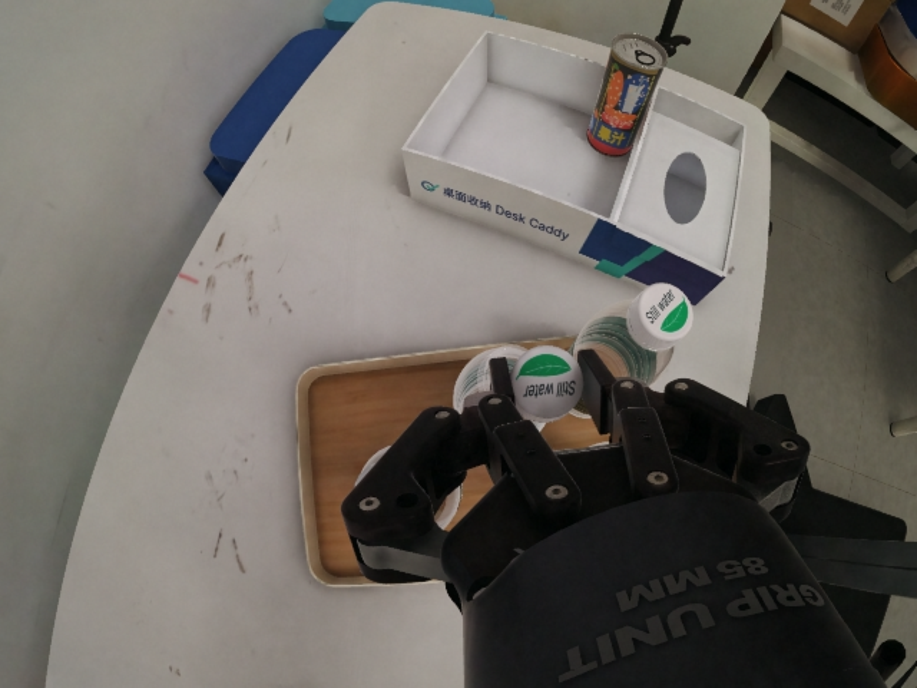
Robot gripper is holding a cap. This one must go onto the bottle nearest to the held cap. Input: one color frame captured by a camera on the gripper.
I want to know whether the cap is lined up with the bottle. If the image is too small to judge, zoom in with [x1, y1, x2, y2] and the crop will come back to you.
[430, 280, 630, 480]
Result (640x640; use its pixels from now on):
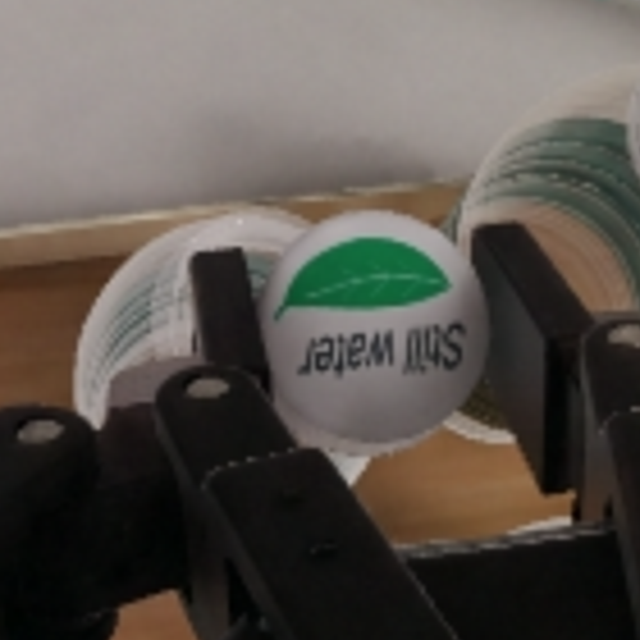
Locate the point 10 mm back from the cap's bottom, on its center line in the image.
(370, 331)
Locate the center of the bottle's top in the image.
(262, 291)
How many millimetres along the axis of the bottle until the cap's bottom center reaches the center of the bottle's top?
Unclear when looking along the axis: roughly 0 to 13 mm. A look from the side would settle it.
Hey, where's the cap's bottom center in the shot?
(361, 342)
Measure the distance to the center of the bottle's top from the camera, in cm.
21.8 cm
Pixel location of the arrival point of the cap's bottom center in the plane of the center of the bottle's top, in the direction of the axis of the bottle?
(358, 347)
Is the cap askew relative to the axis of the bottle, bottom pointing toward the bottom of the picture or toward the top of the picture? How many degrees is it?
2° up
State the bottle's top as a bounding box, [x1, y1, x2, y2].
[174, 207, 350, 379]
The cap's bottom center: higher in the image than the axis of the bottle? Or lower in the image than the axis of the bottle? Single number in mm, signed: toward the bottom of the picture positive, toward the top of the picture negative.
8.3
